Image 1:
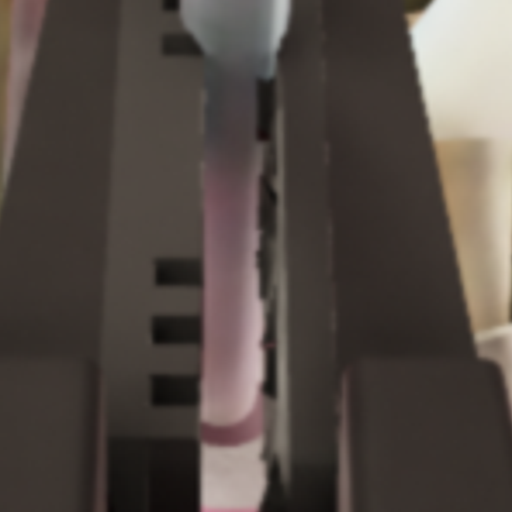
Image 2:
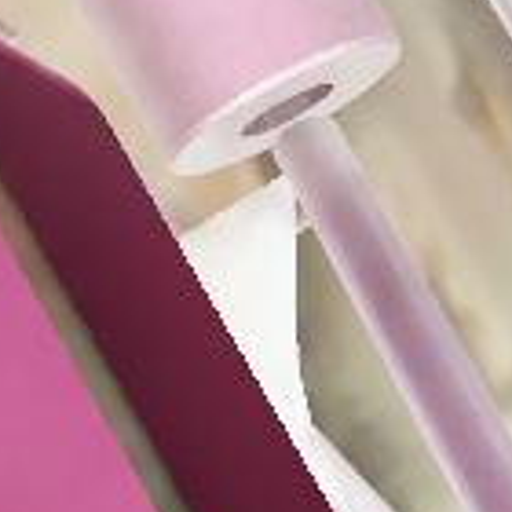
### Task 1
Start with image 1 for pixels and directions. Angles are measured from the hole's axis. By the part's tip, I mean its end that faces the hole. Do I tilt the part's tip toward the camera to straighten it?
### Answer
Yes.
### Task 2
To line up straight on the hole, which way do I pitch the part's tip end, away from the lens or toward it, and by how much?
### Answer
Toward the lens, 23°
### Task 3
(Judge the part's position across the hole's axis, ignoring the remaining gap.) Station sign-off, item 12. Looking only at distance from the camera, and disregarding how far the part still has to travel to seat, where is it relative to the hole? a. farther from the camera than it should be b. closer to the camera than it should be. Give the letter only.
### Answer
b
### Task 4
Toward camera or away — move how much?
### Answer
1.0 mm away from the camera.
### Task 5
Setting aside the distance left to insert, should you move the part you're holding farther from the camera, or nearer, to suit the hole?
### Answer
Farther
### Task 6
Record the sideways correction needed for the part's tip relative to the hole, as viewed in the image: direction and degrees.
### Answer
Left, 2°
